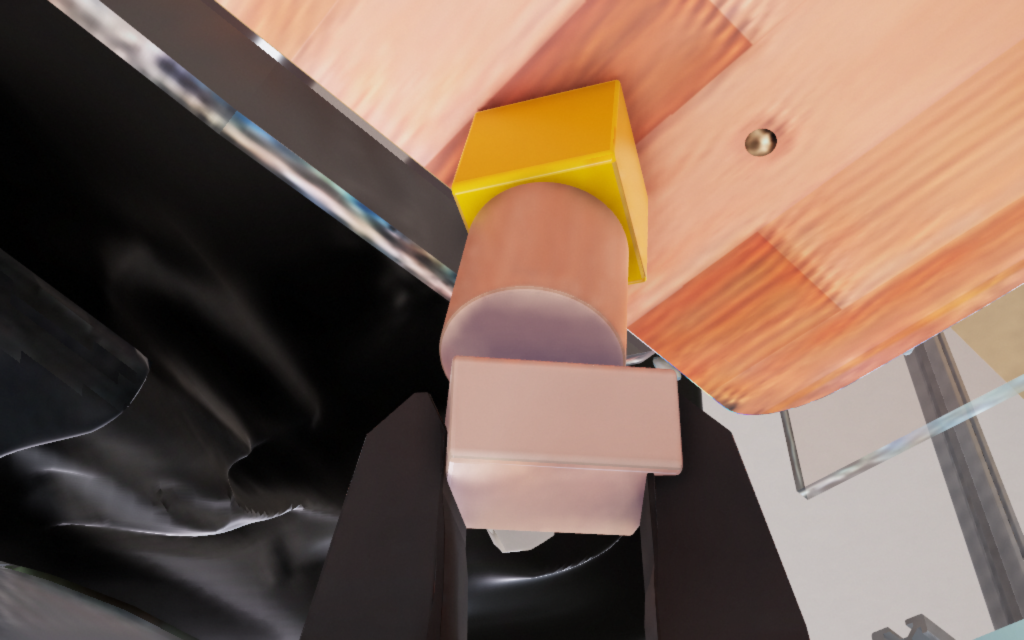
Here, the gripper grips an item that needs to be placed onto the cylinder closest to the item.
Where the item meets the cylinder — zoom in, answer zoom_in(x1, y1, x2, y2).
zoom_in(280, 140, 720, 580)
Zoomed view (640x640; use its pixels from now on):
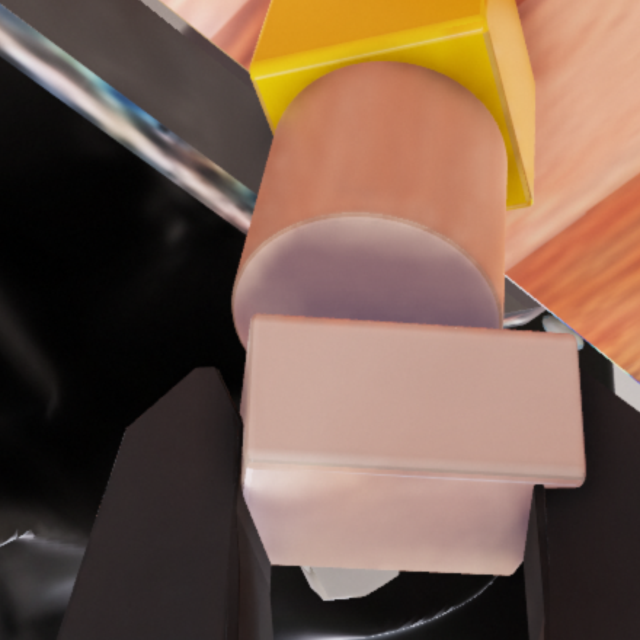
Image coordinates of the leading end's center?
[392, 385]
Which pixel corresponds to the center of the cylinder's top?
[365, 323]
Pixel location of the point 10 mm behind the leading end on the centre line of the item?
[393, 480]
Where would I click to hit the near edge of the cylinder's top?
[378, 214]
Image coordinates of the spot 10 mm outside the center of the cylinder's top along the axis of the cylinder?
[355, 390]
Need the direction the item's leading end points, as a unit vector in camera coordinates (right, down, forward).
[0.02, -0.87, 0.50]
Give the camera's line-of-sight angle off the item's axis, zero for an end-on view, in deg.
65°
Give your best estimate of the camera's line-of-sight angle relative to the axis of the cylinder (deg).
42°
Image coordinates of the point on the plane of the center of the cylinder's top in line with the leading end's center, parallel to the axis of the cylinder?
[399, 322]
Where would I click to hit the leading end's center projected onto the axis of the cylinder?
[356, 386]
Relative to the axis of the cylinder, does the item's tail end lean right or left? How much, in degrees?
Right, 7°
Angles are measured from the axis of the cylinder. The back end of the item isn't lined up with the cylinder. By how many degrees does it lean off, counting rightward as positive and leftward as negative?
+7°
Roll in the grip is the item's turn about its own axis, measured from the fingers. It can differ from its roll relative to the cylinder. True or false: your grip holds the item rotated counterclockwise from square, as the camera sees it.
False
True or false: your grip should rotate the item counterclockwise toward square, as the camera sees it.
True
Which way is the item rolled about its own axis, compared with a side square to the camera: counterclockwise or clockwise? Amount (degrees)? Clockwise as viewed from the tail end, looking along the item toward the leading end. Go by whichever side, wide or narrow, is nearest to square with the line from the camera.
Clockwise, 8°
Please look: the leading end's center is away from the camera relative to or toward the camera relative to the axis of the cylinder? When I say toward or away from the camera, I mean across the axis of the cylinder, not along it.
Toward
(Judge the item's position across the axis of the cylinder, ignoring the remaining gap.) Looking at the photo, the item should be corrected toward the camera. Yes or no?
No
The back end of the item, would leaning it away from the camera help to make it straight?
No
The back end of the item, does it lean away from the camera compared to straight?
Yes
